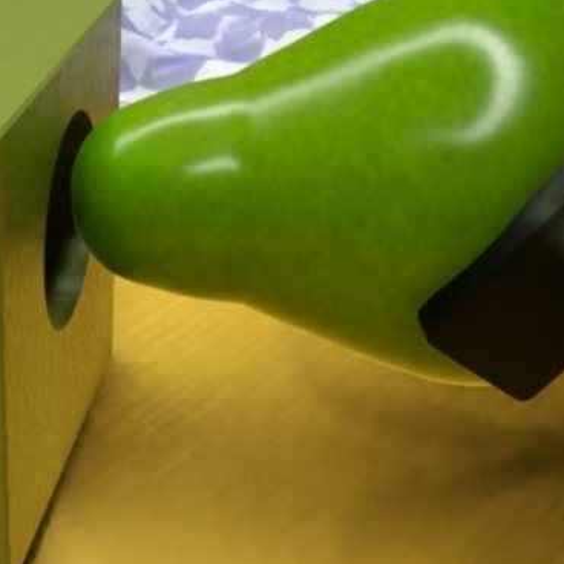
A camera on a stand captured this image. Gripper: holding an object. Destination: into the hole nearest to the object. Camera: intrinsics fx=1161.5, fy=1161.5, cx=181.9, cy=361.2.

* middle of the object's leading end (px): (72, 197)
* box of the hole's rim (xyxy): [43, 109, 96, 330]
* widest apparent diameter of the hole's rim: 222 px
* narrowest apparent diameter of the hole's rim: 48 px
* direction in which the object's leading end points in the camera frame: [-1.00, 0.04, -0.03]
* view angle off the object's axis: 86.9°
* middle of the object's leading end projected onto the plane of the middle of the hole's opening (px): (66, 196)
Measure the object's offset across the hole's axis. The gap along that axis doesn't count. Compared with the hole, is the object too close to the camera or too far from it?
Too close
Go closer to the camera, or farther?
Farther.
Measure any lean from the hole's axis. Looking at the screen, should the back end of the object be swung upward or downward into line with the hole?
downward
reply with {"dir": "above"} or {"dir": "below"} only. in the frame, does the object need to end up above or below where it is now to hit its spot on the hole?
{"dir": "below"}
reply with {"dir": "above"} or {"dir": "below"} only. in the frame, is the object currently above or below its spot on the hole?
{"dir": "above"}
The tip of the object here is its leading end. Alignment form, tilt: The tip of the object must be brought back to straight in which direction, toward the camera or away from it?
The tip must be brought back 9.3° away from the camera.
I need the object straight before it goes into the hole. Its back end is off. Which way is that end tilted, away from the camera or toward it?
Away from the camera.
